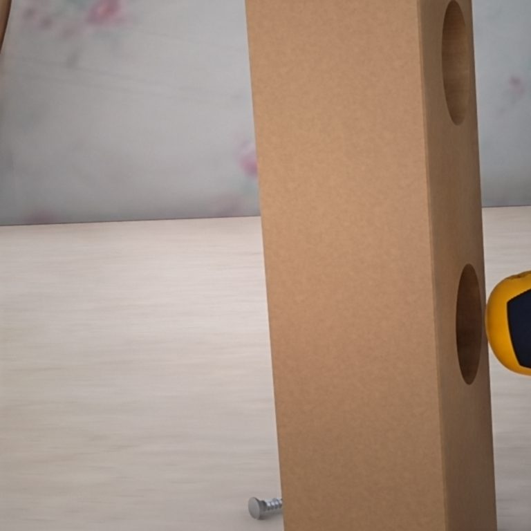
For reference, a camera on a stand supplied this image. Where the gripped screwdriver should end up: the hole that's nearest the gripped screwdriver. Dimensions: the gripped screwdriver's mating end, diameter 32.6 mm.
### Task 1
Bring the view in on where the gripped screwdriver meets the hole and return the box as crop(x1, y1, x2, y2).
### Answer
crop(301, 180, 531, 410)
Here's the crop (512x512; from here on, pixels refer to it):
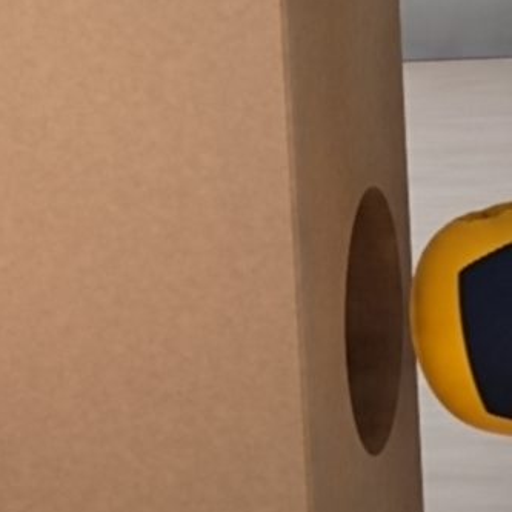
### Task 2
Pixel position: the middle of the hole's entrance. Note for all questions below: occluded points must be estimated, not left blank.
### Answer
(374, 320)
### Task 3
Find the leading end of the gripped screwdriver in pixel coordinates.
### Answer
(423, 331)
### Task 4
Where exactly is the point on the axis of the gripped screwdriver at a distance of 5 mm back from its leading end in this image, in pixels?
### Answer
(461, 326)
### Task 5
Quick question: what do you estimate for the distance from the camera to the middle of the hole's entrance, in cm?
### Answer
41.6 cm
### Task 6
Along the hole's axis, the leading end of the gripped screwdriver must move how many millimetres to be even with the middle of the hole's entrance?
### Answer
6.7 mm
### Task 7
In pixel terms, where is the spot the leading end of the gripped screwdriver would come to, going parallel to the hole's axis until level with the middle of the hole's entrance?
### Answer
(370, 330)
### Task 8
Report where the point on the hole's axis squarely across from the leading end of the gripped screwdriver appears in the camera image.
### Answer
(427, 321)
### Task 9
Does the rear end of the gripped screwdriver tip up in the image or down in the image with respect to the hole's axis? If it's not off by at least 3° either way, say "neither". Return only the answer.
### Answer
up
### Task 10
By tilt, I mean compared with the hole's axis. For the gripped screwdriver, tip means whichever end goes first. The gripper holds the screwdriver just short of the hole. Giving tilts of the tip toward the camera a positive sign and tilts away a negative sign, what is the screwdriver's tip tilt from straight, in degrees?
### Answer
-8.6°
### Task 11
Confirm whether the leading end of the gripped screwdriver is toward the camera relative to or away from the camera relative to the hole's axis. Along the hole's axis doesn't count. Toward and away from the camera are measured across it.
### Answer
toward
